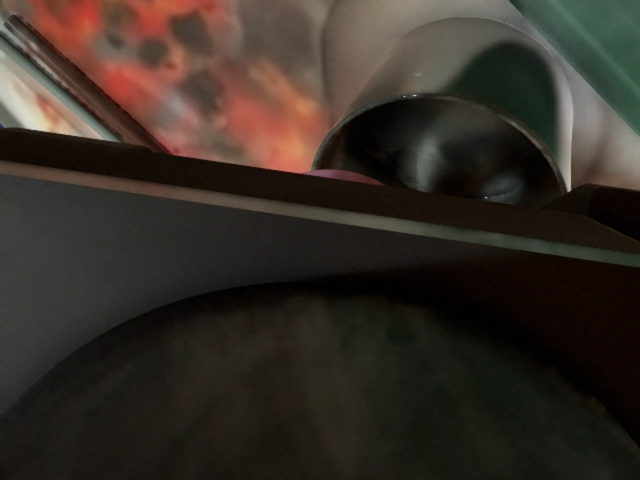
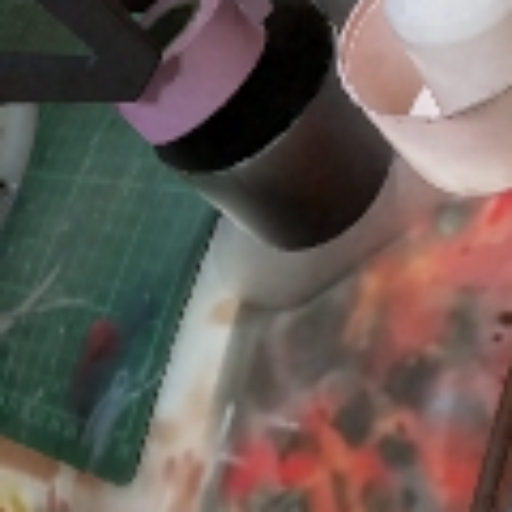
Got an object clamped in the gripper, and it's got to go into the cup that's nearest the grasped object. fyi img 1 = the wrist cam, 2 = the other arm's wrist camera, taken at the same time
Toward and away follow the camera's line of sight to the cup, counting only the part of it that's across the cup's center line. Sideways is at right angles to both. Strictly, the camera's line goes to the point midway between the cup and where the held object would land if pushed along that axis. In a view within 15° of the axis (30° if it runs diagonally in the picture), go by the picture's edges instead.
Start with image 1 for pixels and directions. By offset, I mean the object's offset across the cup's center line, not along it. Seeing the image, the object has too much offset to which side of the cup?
The left
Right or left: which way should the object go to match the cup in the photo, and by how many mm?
Right, 17.9 mm
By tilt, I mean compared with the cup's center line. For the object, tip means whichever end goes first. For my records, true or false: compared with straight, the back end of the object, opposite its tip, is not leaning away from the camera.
True
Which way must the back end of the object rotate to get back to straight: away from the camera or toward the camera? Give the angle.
Away from the camera, 8°
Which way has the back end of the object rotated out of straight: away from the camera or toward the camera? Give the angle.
Toward the camera, 8°
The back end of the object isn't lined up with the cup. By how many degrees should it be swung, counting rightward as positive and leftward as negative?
-11°
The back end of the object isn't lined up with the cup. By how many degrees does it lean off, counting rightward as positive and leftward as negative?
+11°
